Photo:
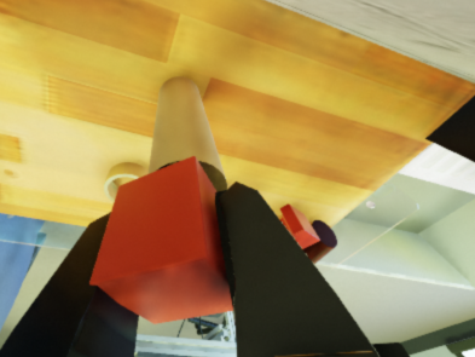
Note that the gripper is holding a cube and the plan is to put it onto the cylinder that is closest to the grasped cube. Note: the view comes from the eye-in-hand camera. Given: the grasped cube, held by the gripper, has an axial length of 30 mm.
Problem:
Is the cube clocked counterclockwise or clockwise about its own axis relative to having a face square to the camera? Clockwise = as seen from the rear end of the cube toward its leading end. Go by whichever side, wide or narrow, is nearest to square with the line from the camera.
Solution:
counterclockwise
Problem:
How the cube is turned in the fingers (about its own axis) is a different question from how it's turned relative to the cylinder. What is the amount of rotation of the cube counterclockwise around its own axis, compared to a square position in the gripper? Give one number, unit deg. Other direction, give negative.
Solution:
+10
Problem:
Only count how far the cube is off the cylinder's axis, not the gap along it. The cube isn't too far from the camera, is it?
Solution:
Yes, it is.
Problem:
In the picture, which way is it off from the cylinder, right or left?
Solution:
left
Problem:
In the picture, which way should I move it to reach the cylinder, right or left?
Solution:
right
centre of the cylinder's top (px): (186, 191)
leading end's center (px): (175, 197)
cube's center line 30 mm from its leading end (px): (175, 296)
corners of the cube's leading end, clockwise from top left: (118, 184), (194, 154), (227, 208), (161, 229)
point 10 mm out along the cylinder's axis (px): (188, 215)
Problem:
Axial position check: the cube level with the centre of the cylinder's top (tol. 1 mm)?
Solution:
yes
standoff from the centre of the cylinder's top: 0.5 mm
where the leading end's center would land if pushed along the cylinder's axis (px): (175, 195)
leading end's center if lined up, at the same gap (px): (186, 192)
